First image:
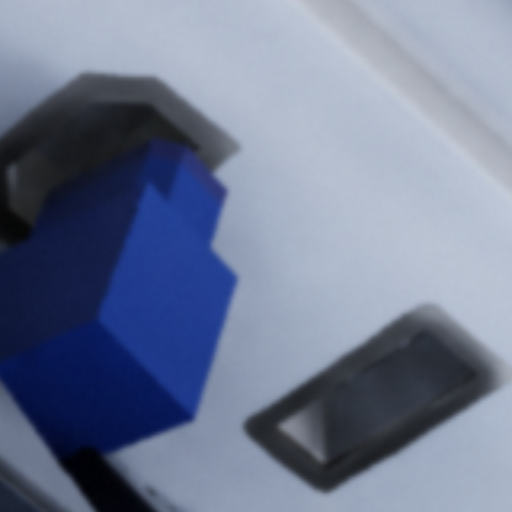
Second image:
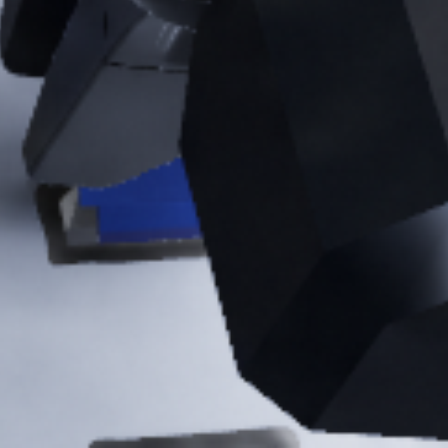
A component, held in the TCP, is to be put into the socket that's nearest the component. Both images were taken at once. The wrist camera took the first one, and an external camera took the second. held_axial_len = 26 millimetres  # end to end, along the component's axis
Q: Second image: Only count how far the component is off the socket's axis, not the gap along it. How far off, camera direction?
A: 1.7 mm too close to the camera.
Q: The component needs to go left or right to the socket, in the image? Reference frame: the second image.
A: Left
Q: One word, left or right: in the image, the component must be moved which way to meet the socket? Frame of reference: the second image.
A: left
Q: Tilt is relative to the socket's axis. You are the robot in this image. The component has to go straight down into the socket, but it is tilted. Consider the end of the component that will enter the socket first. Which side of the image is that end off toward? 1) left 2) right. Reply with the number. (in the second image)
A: 2
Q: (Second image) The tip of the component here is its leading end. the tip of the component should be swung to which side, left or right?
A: left
